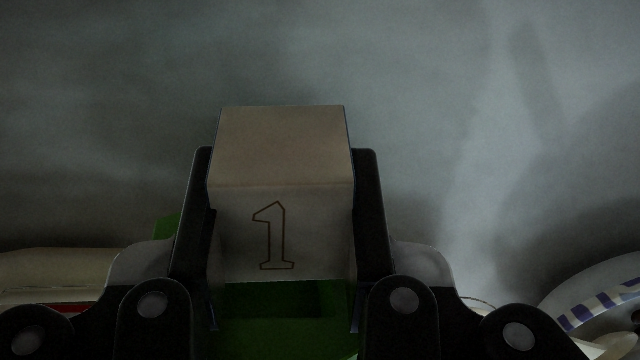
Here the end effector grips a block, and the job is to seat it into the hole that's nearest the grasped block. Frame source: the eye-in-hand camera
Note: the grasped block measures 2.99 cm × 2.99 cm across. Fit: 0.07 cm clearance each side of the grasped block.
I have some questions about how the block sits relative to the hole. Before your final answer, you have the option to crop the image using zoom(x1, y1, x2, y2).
zoom(180, 90, 450, 360)
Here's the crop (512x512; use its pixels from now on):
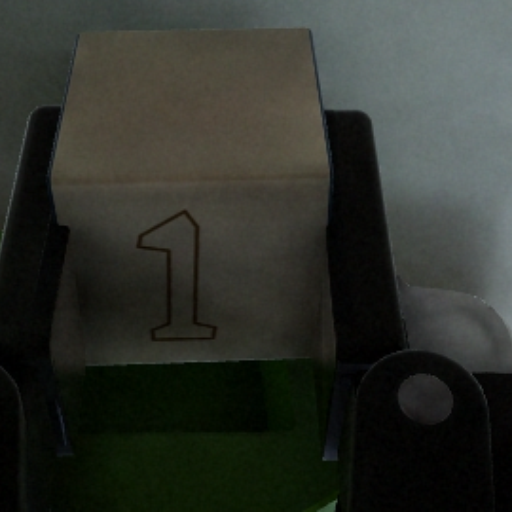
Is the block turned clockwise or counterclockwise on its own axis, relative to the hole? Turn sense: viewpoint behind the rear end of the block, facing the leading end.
clockwise
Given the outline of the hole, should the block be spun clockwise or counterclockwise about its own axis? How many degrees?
counterclockwise, 3 degrees
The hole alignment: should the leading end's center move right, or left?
left
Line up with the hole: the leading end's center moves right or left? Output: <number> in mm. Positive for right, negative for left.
-3.6
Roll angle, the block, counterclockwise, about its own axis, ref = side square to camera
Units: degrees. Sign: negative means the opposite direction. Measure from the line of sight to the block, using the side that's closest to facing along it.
-3
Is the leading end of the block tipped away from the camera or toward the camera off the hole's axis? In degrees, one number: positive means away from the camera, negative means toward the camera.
1
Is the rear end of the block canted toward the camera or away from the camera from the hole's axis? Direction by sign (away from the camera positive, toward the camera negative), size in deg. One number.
-1
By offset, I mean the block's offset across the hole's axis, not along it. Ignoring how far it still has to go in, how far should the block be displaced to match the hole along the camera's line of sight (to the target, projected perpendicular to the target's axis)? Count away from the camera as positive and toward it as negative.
-2.6 mm
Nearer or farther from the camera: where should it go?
nearer
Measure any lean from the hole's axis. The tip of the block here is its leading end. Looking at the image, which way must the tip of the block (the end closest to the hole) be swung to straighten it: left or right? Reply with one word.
left
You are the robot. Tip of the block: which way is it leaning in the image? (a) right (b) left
a
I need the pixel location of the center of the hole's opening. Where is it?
(170, 338)
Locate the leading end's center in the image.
(203, 277)
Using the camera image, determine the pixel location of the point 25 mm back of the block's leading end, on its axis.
(194, 127)
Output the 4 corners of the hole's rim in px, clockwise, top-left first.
(61, 257), (270, 260), (296, 431), (46, 434)
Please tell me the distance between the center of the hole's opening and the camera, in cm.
13.6 cm
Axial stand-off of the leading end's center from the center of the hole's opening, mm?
9.6 mm
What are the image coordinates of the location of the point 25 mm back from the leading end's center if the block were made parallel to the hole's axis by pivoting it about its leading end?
(220, 127)
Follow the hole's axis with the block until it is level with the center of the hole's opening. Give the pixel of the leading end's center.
(197, 326)
